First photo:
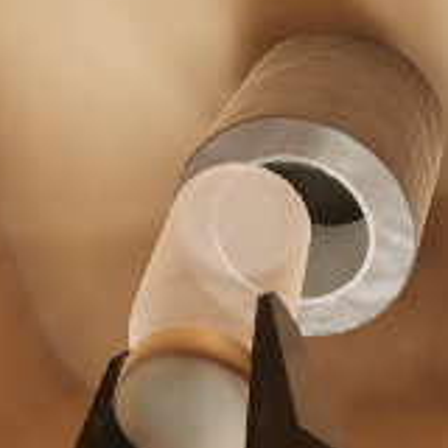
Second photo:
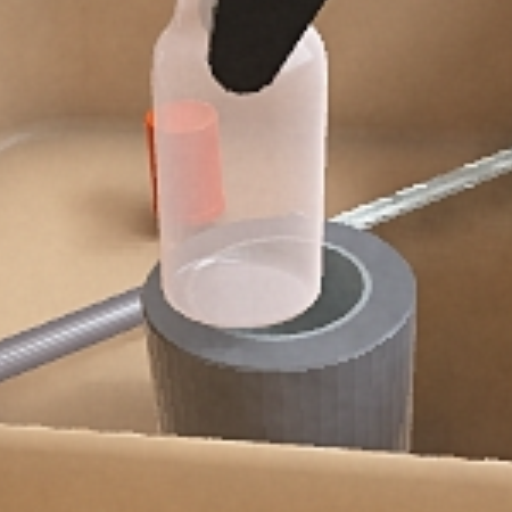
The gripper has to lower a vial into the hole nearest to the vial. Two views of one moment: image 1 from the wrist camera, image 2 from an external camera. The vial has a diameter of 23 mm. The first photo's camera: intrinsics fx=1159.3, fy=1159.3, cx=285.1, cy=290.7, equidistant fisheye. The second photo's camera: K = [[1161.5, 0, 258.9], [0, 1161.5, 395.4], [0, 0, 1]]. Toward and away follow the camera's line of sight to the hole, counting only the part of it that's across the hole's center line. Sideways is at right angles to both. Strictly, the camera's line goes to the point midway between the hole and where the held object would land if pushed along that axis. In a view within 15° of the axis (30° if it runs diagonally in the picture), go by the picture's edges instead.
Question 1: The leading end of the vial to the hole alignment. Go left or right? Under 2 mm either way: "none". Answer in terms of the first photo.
Right

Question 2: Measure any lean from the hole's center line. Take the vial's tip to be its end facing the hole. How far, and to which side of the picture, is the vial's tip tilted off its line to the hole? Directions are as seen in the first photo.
6° to the left

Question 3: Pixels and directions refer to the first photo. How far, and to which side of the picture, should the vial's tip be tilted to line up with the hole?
6° to the right

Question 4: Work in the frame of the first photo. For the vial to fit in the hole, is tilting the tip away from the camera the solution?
No

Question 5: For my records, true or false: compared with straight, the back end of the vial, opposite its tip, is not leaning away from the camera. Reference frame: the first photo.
True
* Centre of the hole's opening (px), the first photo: (291, 232)
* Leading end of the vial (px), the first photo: (241, 222)
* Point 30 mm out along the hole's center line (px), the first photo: (246, 330)
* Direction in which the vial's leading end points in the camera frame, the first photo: [0.10, -0.53, 0.84]
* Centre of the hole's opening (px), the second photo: (278, 285)
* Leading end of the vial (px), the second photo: (241, 294)
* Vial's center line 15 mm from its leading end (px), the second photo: (240, 198)
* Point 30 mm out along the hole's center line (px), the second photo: (269, 100)
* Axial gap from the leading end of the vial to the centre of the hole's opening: 2.8 mm
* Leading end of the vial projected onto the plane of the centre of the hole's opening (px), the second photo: (242, 310)
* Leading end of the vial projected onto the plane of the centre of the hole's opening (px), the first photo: (246, 214)

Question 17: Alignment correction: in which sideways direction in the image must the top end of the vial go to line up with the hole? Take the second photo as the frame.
Left

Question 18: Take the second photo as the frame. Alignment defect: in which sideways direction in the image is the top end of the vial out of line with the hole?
Right

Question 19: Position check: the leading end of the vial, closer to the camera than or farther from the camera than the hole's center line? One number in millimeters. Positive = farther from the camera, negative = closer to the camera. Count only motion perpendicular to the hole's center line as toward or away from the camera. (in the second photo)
-6.1
